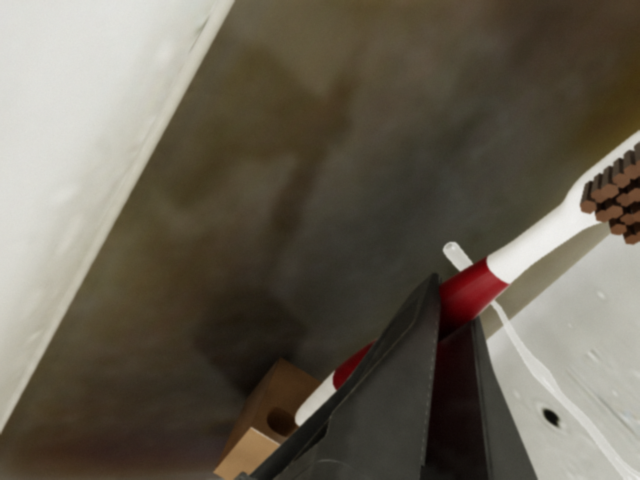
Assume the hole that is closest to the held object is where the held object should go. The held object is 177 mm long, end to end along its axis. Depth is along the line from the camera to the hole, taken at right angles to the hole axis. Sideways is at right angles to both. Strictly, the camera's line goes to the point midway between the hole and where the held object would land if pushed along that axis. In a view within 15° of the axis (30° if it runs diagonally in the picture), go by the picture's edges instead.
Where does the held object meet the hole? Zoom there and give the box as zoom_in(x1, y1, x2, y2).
zoom_in(240, 360, 340, 460)
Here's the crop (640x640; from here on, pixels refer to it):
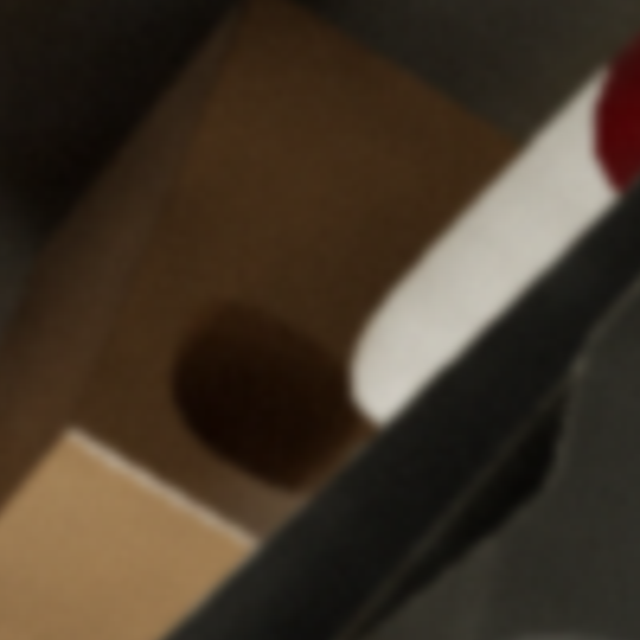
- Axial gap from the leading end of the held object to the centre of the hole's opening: 5.8 mm
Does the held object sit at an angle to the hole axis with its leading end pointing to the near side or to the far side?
Far side
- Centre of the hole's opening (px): (266, 396)
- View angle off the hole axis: 44°
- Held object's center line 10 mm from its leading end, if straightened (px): (452, 311)
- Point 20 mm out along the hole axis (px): (417, 223)
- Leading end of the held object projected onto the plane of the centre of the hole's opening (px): (331, 445)
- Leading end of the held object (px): (375, 397)
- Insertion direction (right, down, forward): [-0.51, 0.71, 0.48]
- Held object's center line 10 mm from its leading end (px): (452, 339)
